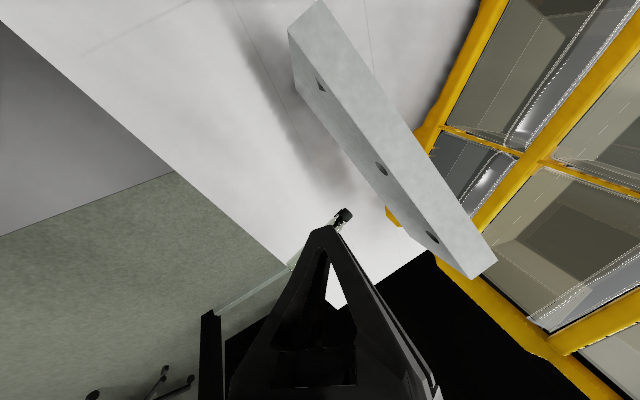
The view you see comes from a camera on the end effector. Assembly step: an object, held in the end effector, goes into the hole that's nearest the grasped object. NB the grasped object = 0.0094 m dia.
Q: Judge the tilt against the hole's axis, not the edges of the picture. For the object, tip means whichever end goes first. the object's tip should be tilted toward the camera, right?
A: yes
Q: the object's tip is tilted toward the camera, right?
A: no
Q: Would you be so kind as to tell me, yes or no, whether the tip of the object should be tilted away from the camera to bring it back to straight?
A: No
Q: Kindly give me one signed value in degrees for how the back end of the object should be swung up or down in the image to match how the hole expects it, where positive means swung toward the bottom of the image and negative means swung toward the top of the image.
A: -5°
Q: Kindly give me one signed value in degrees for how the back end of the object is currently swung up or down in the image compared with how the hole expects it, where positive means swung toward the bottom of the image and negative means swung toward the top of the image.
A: +5°
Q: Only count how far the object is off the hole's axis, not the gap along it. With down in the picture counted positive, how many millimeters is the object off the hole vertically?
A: 7.9 mm
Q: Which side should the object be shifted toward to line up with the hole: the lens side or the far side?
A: the lens side
